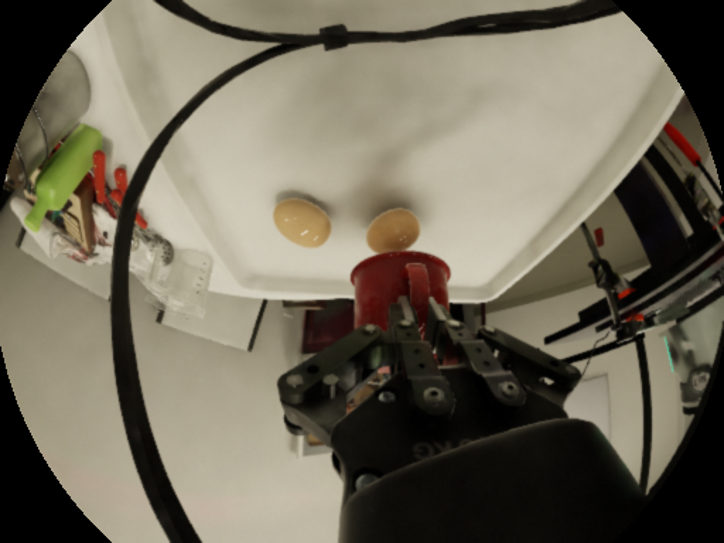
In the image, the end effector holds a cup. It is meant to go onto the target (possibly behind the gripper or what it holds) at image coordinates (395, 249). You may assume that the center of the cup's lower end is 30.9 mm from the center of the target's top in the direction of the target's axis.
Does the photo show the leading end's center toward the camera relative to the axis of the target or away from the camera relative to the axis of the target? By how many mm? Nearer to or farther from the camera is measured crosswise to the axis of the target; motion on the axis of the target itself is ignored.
Unclear from this view: somewhere between 8.0 mm toward and 3.0 mm away. I'd look again from closer, or from another side.
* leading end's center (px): [400, 276]
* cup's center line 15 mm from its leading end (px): [400, 291]
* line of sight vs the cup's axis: 63 deg
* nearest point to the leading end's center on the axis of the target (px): [397, 277]
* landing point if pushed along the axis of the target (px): [398, 248]
